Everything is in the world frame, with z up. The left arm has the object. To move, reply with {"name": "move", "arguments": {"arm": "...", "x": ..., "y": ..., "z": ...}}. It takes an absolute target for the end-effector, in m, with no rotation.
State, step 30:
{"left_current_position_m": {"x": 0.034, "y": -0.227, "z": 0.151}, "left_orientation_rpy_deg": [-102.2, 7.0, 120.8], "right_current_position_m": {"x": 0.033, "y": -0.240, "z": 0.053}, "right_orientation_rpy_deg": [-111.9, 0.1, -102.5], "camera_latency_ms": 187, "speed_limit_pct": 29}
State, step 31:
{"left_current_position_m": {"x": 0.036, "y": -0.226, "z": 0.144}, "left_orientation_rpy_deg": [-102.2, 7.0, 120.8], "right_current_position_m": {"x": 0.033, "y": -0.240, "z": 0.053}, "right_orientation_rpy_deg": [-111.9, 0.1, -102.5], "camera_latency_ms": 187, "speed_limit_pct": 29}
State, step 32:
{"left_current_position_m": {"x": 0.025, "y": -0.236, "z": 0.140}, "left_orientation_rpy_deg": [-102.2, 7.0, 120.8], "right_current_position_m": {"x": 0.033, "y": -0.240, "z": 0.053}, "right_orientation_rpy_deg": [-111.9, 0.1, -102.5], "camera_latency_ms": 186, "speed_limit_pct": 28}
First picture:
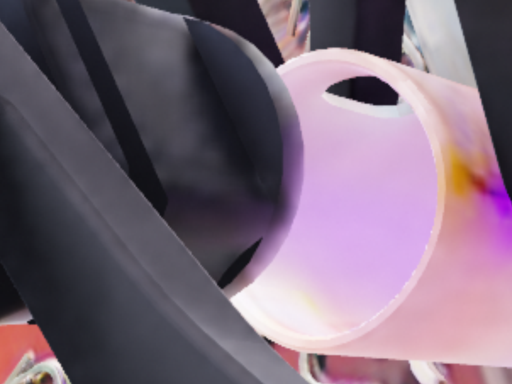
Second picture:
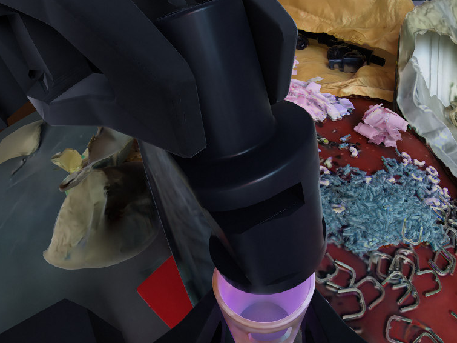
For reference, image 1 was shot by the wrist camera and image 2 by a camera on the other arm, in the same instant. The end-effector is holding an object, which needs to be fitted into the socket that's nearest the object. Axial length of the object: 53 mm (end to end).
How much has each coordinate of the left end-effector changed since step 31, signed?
{"x": -0.011, "y": -0.010, "z": -0.004}
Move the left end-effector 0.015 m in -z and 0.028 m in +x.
{"name": "move", "arguments": {"arm": "left", "x": 0.053, "y": -0.236, "z": 0.125}}
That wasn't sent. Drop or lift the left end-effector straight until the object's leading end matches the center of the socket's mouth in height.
{"name": "move", "arguments": {"arm": "left", "x": 0.025, "y": -0.236, "z": 0.121}}
